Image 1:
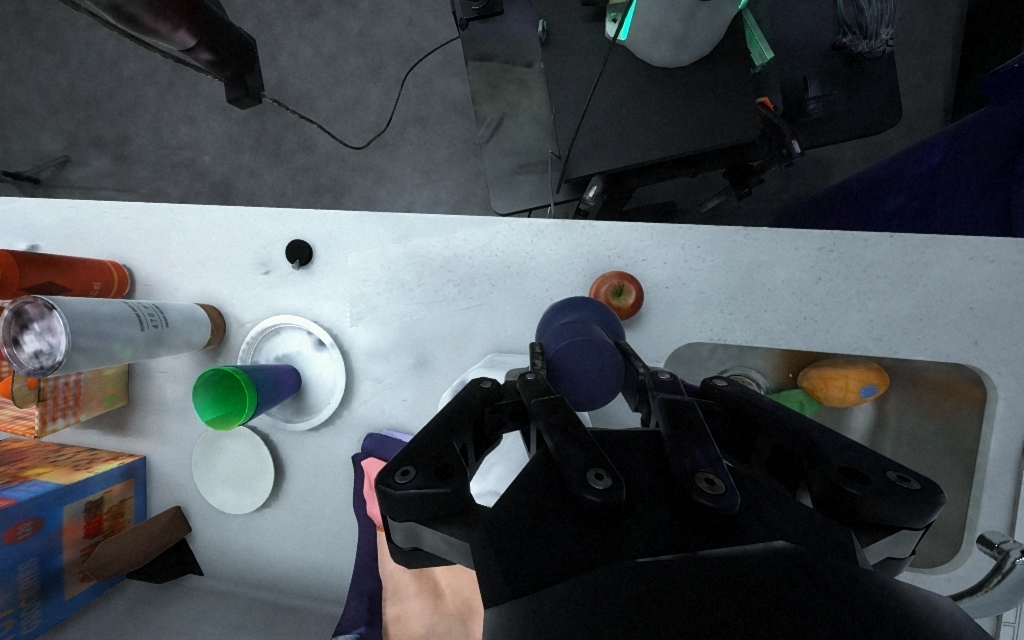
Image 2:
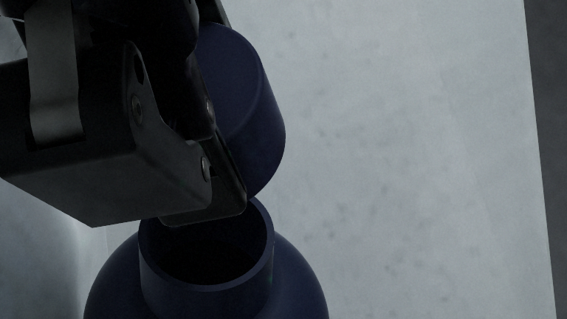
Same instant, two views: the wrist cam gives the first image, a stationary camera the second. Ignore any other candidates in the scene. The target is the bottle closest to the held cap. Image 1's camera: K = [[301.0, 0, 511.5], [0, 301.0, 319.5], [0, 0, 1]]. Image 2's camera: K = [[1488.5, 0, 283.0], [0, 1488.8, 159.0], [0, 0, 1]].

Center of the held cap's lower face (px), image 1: [574, 354]
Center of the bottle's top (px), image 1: [586, 348]
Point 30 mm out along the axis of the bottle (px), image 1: [593, 356]
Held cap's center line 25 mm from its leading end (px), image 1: [582, 374]
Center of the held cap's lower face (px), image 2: [206, 148]
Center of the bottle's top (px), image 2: [206, 234]
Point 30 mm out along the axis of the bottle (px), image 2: [206, 164]
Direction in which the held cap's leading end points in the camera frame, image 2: [0.21, 0.53, 0.82]
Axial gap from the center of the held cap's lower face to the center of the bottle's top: 24.0 mm
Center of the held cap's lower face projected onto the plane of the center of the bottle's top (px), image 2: [206, 203]
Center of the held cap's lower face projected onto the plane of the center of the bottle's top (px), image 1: [571, 348]
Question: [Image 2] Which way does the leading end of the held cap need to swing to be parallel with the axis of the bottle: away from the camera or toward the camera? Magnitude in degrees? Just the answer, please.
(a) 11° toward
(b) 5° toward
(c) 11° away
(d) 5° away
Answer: b
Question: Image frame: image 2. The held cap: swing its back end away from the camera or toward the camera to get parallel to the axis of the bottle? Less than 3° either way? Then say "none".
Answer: Away
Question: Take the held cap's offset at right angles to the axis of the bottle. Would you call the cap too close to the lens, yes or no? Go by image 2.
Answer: No
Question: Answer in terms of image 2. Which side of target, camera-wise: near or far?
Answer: Far.
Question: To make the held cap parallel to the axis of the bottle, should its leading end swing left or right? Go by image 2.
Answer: Left
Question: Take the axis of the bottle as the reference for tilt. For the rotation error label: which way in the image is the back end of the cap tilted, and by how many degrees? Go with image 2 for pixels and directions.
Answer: Left, 14°
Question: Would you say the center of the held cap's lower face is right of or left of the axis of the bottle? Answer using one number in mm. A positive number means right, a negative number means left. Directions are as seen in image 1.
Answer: -10.1
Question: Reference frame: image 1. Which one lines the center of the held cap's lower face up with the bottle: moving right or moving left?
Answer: Right
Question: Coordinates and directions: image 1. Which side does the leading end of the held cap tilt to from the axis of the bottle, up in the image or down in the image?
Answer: Up
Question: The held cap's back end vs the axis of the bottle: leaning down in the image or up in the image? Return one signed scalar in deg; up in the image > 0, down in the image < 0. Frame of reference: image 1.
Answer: -15
